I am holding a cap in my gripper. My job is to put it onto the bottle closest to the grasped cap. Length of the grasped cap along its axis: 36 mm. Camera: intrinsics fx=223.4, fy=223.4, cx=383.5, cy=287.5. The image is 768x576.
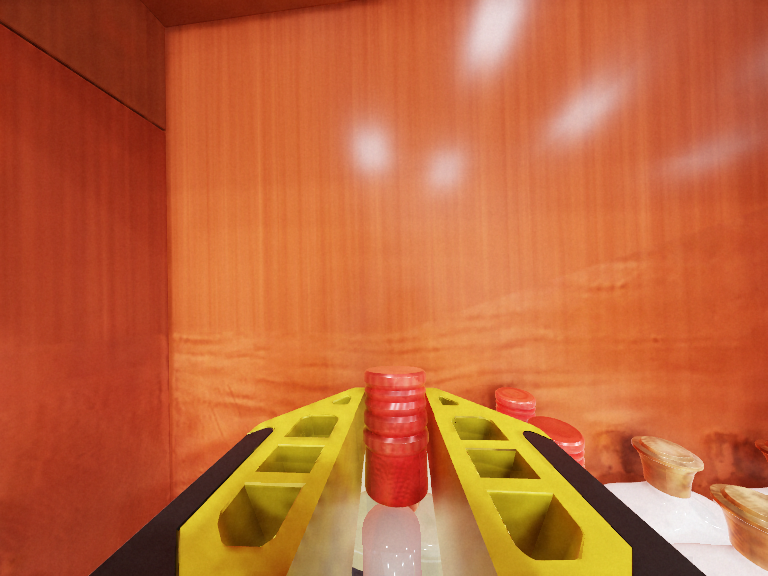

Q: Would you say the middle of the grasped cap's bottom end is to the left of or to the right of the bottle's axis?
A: Right
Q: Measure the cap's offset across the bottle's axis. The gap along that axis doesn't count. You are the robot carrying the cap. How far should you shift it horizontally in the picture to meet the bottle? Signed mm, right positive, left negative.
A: -2.0 mm
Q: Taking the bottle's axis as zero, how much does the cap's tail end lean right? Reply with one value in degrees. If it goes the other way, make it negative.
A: 1
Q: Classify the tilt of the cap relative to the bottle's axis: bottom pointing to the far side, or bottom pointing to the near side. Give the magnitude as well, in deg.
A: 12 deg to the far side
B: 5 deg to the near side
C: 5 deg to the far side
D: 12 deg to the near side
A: D
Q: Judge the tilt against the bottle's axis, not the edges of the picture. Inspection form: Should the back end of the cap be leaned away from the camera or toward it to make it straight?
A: The back end should be leaned 12° toward the camera.
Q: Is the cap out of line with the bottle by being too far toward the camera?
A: No
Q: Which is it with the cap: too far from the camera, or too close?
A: Too far from the camera, 2.6 mm.
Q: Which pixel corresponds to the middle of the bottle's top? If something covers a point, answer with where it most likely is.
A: [391, 527]
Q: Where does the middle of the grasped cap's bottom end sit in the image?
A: [396, 485]
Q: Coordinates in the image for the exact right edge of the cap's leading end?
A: [428, 486]
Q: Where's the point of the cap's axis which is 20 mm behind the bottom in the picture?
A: [395, 419]
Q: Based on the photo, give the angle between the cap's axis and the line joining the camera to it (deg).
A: 61
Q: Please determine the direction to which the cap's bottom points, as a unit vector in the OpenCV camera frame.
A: [0.01, 0.98, -0.21]
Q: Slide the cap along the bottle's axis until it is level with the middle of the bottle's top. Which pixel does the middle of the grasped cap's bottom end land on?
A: [397, 519]
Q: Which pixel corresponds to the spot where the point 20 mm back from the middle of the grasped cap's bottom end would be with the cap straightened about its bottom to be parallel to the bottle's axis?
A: [394, 424]
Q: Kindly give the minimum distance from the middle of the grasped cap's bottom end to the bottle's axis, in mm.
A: 3.3
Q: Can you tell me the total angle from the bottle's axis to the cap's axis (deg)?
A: 12
